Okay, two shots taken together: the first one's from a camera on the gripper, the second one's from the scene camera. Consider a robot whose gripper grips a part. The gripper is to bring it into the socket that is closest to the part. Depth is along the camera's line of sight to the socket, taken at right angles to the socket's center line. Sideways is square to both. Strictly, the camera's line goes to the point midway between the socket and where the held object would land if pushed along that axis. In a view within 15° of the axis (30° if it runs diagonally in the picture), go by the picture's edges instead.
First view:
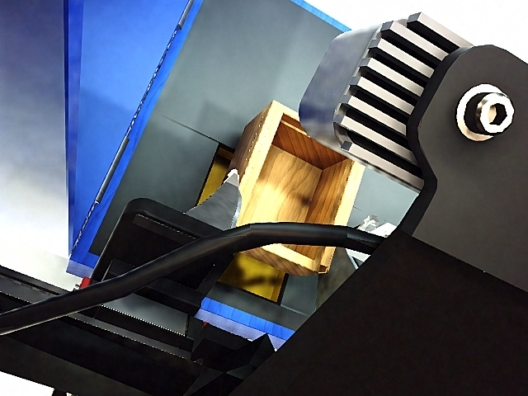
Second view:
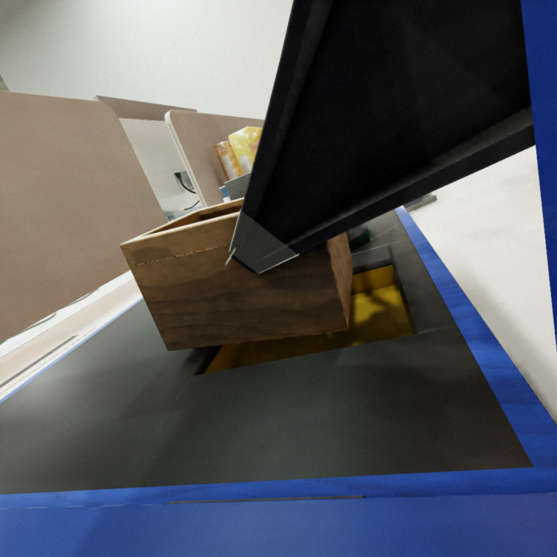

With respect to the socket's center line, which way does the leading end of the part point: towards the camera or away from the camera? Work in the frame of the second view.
Away
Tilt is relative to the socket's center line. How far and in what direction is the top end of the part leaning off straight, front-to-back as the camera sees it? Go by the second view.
2° toward the camera
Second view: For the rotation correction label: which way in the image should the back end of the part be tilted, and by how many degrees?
Left, 5°
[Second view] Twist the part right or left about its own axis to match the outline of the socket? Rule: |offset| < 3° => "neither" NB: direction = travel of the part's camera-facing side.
neither
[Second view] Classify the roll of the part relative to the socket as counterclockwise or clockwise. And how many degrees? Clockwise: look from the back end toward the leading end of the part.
Clockwise, 1°
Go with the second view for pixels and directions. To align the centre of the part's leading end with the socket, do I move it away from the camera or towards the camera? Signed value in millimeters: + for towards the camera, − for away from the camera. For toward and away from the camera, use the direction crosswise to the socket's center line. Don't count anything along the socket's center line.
9.0
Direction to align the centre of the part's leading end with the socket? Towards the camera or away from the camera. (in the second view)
Towards
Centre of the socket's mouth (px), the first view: [249, 222]
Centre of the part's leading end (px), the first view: [269, 200]
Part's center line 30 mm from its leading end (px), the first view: [297, 188]
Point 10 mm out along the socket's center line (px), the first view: [257, 218]
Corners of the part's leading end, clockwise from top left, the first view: [245, 125], [330, 169], [293, 276], [200, 235]
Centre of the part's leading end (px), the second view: [270, 303]
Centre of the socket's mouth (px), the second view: [306, 308]
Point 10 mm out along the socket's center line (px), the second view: [295, 280]
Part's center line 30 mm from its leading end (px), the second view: [243, 217]
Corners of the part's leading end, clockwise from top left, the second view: [225, 287], [353, 265], [348, 331], [167, 351]
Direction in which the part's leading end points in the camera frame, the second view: [0.27, 0.91, 0.33]
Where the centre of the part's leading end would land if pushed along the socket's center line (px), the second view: [273, 310]
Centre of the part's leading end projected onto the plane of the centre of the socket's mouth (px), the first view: [267, 201]
